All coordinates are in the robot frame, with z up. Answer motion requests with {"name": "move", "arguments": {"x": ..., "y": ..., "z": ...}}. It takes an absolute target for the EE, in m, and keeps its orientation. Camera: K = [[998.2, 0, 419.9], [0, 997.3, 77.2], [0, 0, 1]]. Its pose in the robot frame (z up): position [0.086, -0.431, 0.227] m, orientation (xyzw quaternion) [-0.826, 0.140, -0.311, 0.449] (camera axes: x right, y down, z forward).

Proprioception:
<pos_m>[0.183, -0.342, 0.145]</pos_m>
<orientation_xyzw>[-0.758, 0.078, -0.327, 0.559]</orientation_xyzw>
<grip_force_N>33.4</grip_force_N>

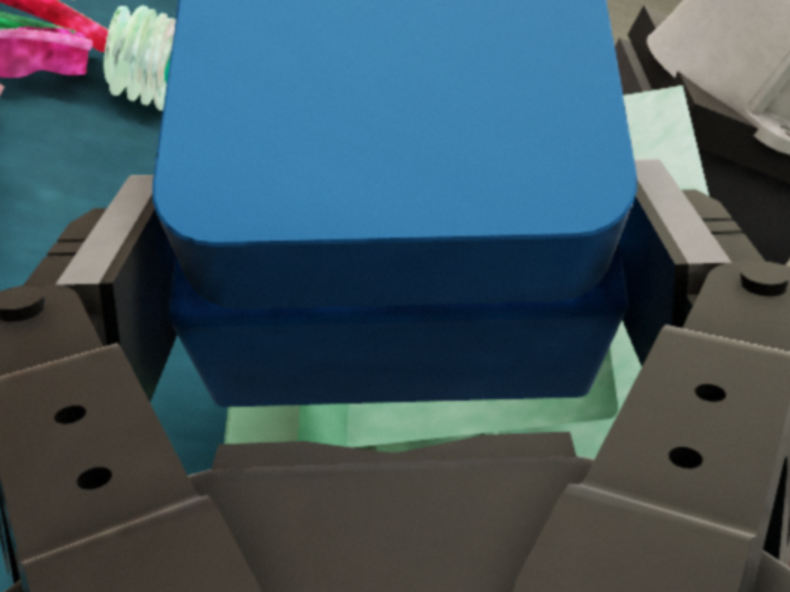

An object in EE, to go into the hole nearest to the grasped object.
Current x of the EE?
0.183

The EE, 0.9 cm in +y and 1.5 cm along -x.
{"name": "move", "arguments": {"x": 0.168, "y": -0.333, "z": 0.145}}

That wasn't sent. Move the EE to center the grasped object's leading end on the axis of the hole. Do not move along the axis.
{"name": "move", "arguments": {"x": 0.186, "y": -0.335, "z": 0.148}}
